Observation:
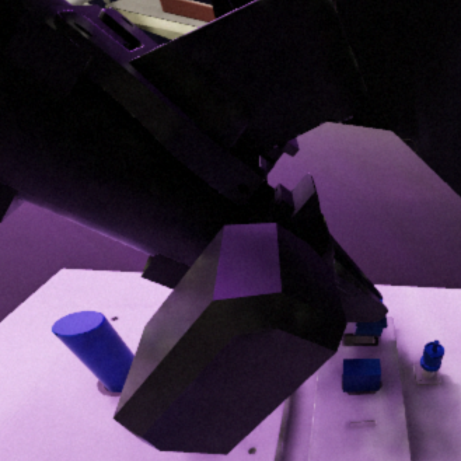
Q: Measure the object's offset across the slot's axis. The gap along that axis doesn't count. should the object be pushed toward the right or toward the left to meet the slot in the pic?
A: toward the left

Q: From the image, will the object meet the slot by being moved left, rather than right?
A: Yes

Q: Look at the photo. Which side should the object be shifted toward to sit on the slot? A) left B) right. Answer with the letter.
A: A

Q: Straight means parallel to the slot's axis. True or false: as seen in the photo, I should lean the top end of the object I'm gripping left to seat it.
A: True

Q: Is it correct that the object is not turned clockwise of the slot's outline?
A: Yes

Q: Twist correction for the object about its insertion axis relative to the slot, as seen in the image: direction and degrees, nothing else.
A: clockwise 8.7°

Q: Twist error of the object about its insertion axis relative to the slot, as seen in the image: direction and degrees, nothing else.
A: counterclockwise 8.7°
